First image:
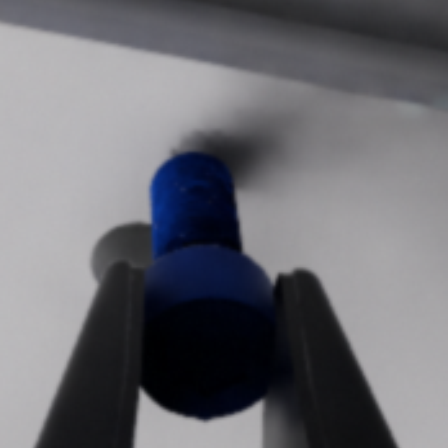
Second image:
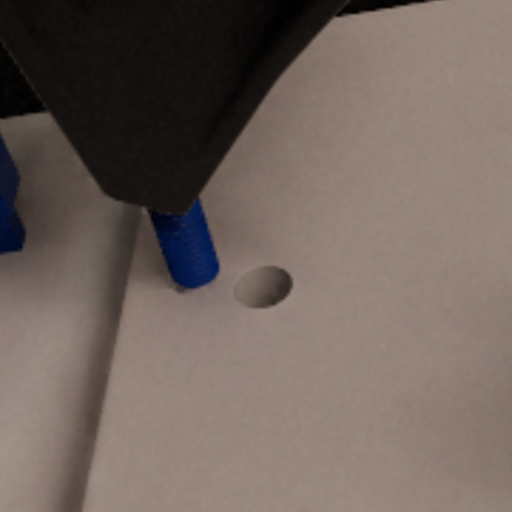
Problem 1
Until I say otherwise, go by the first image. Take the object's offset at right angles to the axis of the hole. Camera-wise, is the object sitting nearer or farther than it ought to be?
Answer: nearer

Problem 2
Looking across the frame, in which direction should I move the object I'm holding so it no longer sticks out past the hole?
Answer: To the left.

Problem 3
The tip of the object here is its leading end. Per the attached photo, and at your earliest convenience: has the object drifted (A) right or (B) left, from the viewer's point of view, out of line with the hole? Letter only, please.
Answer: A
